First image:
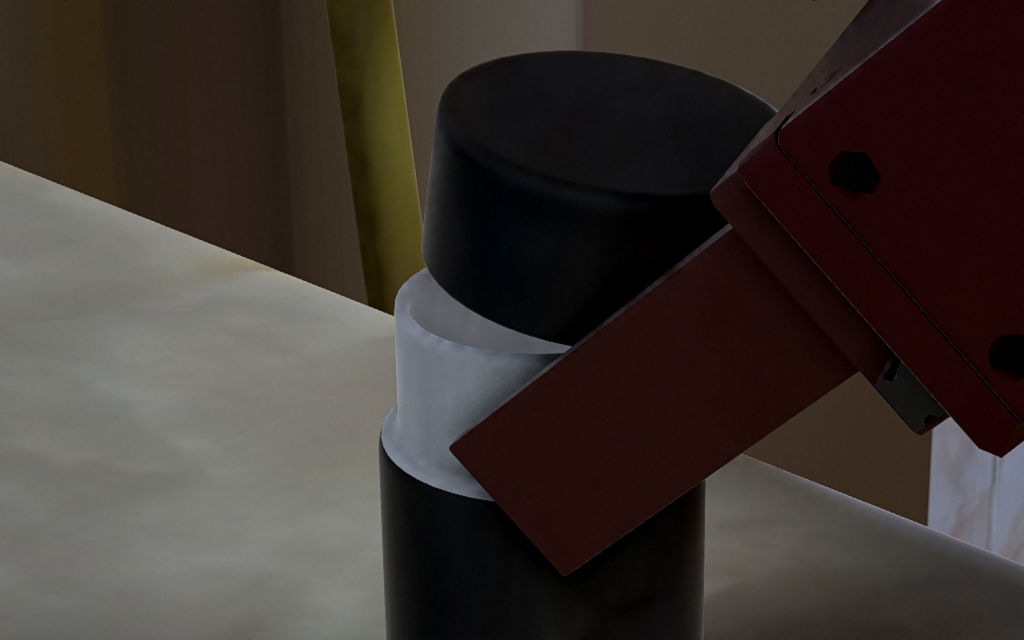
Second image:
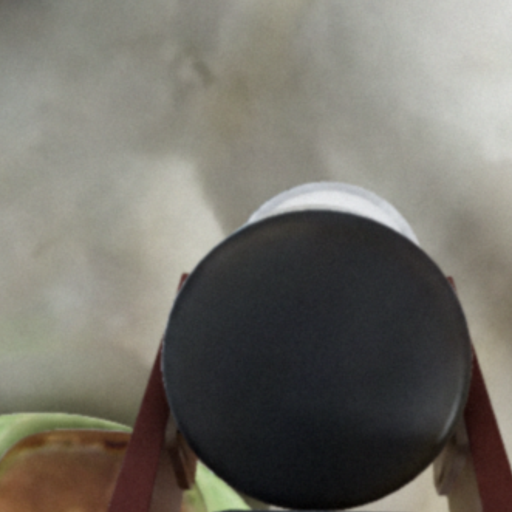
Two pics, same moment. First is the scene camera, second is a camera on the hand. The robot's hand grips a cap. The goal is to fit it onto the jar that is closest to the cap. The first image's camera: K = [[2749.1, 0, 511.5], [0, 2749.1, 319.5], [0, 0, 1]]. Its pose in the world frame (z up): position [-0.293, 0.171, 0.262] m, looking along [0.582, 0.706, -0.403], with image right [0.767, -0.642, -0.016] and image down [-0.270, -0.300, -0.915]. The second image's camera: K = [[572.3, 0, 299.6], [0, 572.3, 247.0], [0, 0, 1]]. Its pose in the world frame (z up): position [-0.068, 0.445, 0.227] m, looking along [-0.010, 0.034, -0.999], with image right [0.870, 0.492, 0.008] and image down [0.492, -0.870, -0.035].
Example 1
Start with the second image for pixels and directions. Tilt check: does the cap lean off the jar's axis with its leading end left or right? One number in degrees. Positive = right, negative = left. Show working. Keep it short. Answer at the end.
Leading end at (314, 330)
20 mm back along its center line: (316, 362)
If it were straight, that would be at (319, 344)
The difference has a component of 2.7 px left
At about 6.14 px/mm, that's 2.7 / 6.14 = 0.4 mm
Its back end leans asin(0.4 / 20) = 1° that way, so its leading end points right
Answer: 1
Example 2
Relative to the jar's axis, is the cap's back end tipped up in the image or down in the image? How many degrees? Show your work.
Leading end at (314, 330)
20 mm back along its center line: (316, 362)
If it were straight, that would be at (319, 344)
The difference has a component of 18.5 px down in the image
At about 6.18 px/mm, that's 18.5 / 6.18 = 3.0 mm
Its back end leans asin(3.0 / 20) = 9° that way, so its leading end points up in the image
Answer: down, 9°
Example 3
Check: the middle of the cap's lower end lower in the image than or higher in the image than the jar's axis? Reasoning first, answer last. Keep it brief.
Leading end at (314, 330), jar at (328, 279)
Gap along the axis ≈ 7.2 mm
Pushed straight on, it lands at (313, 327)
Its miss has a component of 47.5 px down in the image
Scale that way ≈ 4.76 px/mm
Offset = 47.5 / 4.76 = 10.0 mm
Answer: lower
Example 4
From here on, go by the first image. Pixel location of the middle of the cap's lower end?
(599, 266)
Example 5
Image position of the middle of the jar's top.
(540, 297)
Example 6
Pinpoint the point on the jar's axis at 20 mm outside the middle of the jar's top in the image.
(538, 165)
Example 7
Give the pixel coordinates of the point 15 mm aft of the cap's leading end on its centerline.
(613, 169)
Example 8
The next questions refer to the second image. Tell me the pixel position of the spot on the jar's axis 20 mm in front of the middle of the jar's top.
(334, 282)
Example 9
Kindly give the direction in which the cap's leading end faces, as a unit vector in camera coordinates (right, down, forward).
[0.01, -0.12, 0.99]
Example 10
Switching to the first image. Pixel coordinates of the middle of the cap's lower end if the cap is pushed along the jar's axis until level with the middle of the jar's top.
(599, 314)
